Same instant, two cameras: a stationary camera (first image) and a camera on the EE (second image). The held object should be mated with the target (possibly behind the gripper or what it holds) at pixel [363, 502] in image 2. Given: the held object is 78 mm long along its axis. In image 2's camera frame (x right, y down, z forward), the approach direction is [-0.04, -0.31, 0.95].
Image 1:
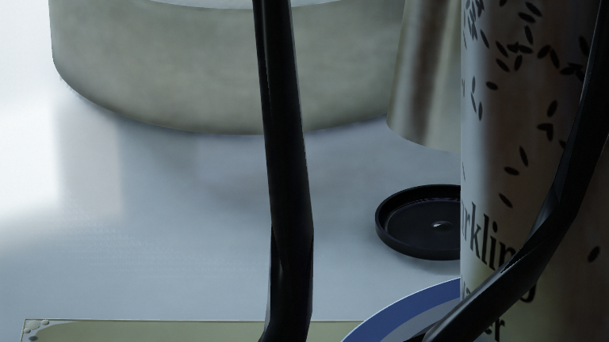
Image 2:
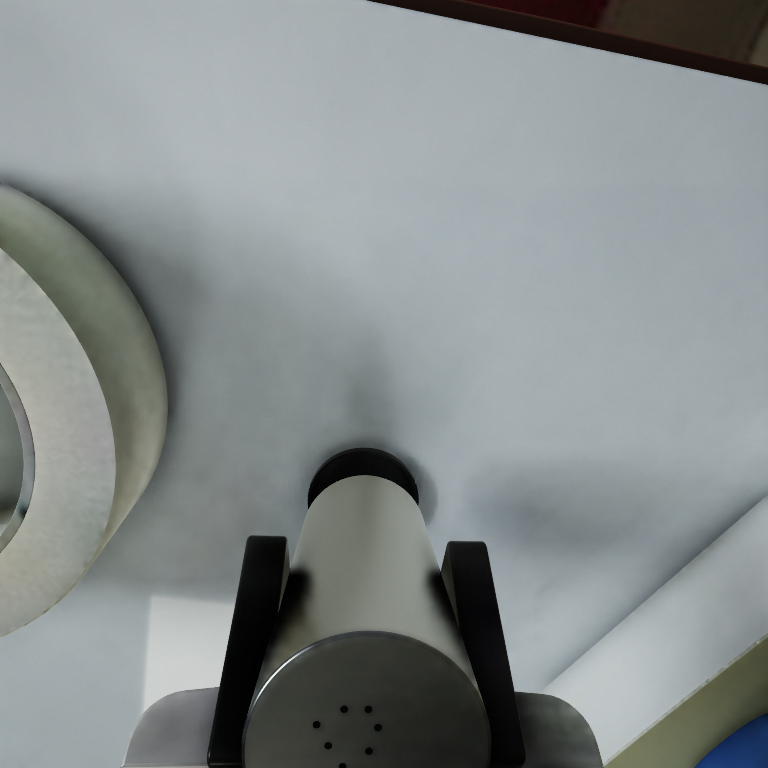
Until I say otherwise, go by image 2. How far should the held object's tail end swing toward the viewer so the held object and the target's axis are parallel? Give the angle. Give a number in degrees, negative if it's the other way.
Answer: -12
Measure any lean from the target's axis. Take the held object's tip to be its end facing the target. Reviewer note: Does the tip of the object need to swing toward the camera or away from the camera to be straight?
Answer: The tip needs to swing 12° toward the camera.
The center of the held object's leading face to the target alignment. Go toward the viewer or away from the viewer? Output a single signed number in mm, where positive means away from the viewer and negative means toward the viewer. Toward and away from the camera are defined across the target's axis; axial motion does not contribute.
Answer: 2.9
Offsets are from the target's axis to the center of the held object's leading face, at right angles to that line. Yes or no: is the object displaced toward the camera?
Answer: Yes
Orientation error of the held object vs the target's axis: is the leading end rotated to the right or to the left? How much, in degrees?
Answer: 0°
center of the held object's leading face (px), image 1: [451, 130]
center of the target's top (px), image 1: [442, 216]
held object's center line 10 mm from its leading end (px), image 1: [458, 91]
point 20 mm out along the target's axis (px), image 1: [442, 143]
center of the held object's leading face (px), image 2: [364, 535]
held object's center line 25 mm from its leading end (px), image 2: [364, 576]
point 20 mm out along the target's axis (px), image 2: [363, 539]
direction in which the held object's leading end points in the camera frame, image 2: [-0.04, -0.10, 0.99]
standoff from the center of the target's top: 22.6 mm
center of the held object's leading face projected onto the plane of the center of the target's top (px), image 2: [363, 493]
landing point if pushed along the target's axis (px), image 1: [451, 212]
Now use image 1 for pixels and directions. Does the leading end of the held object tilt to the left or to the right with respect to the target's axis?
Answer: left
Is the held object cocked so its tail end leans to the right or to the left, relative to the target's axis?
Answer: right
